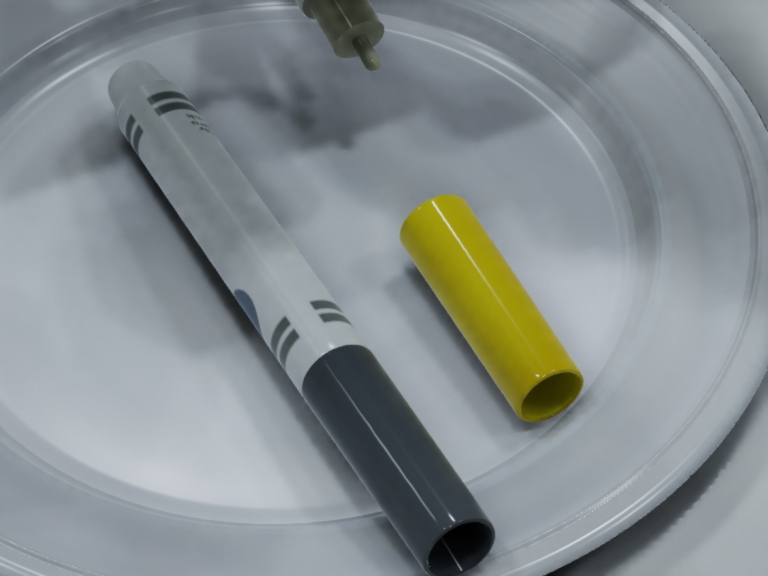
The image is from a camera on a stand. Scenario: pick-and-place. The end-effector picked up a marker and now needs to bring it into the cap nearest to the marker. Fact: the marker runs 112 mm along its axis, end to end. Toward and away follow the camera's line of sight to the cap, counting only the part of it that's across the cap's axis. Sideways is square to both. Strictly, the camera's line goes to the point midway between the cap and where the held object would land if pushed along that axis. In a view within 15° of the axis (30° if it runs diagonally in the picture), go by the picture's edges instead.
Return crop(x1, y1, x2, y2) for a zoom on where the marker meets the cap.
crop(250, 0, 600, 350)
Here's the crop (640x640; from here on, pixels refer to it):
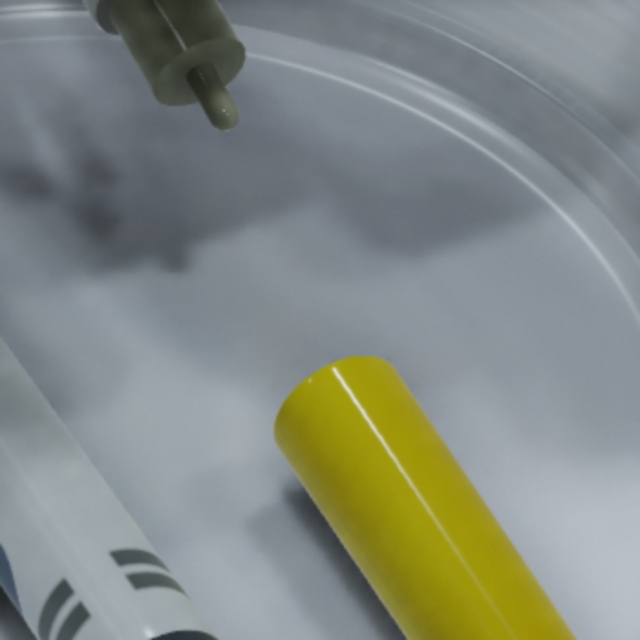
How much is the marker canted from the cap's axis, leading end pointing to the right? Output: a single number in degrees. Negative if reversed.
-4
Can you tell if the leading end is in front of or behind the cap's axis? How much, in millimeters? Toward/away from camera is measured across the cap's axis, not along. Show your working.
Leading end at [231, 127], cap at [335, 407]
Gap along the axis ≈ 35.4 mm
Pushed straight in, it lands at [386, 353]
Its miss has a component of 16.2 px toward the viewer
Scale that way ≈ 5.74 px/mm
Offset = 16.2 / 5.74 = 2.8 mm
=> in front, 2.8 mm
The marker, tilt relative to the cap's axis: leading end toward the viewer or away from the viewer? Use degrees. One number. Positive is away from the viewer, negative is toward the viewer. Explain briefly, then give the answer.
Leading end at [231, 127]
10 mm back along its center line: [190, 56]
If it were straight, that would be at [189, 67]
The difference has a component of 8.5 px toward the viewer
At about 6.03 px/mm, that's 8.5 / 6.03 = 1.4 mm
Its tail end leans asin(1.4 / 10) = 8° that way, so its leading end points away from the viewer
=> 8
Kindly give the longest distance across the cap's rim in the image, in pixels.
136 px
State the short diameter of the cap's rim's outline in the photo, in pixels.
79 px
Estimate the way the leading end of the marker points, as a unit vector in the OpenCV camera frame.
[0.43, 0.79, -0.45]
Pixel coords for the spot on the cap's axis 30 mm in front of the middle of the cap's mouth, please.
[205, 214]
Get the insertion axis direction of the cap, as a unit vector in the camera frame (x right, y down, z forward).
[0.45, 0.69, -0.57]
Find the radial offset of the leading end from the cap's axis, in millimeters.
7.9 mm
